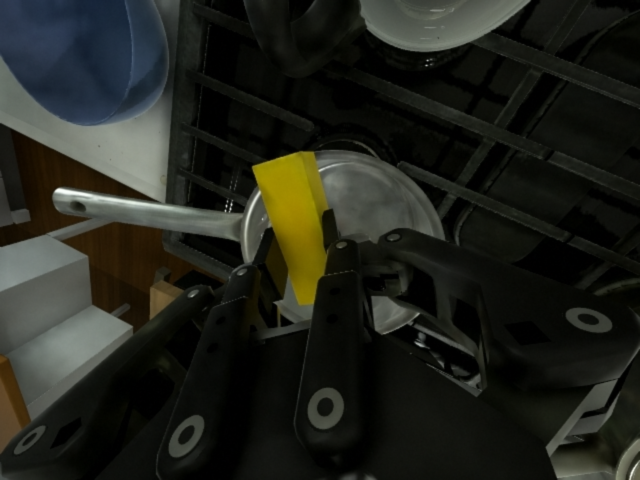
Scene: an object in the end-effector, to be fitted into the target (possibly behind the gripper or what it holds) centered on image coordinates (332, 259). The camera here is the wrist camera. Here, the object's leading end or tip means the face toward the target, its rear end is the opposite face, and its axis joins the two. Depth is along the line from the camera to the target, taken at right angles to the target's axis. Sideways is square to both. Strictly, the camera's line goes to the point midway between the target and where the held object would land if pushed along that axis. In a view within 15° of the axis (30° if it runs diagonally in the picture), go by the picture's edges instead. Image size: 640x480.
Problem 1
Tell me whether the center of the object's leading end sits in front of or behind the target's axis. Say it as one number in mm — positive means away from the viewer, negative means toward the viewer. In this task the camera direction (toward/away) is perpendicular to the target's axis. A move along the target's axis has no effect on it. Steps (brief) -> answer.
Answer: Leading end at [311, 223], target at [332, 259]
Gap along the axis ≈ 24.6 mm
Pushed straight in, it lands at [321, 212]
Its miss has a component of 34.6 px toward the viewer
Scale that way ≈ 1.23 px/mm
Offset = 34.6 / 1.23 = 28.1 mm
Answer: -28.1
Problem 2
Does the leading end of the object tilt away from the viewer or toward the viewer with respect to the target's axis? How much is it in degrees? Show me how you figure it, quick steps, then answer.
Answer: Leading end at [311, 223]
20 mm back along its center line: [302, 234]
If it were straight, that would be at [301, 235]
The difference has a component of 1.7 px toward the viewer
At about 1.63 px/mm, that's 1.7 / 1.63 = 1.0 mm
Its rear end leans asin(1.0 / 20) = 3° that way, so its leading end points away from the viewer
Answer: away, 3°
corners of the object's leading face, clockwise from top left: [272, 163], [313, 150], [347, 278], [309, 283]
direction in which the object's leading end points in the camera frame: [0.21, -0.34, 0.92]
